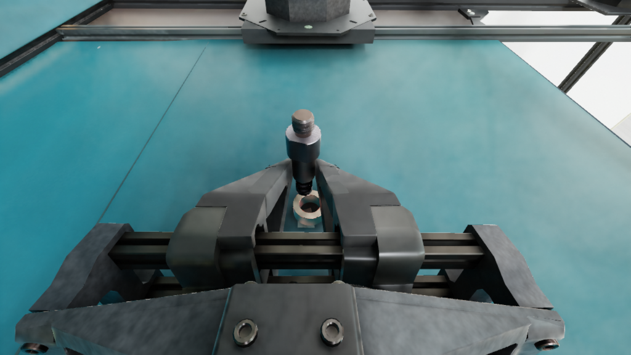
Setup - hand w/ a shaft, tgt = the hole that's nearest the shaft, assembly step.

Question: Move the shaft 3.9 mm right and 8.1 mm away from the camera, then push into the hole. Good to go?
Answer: No. That move goes the wrong way. Shift the shaft 3.9 mm right and 8.1 mm toward the camera. Then push it straight in.
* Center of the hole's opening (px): (309, 203)
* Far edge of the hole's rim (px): (309, 194)
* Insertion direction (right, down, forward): [-0.01, 0.63, 0.77]
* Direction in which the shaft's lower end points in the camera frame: [-0.03, 0.62, 0.78]
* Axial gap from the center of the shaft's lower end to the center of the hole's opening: 5.5 mm
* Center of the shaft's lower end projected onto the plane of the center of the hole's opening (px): (304, 194)
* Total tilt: 1 degree
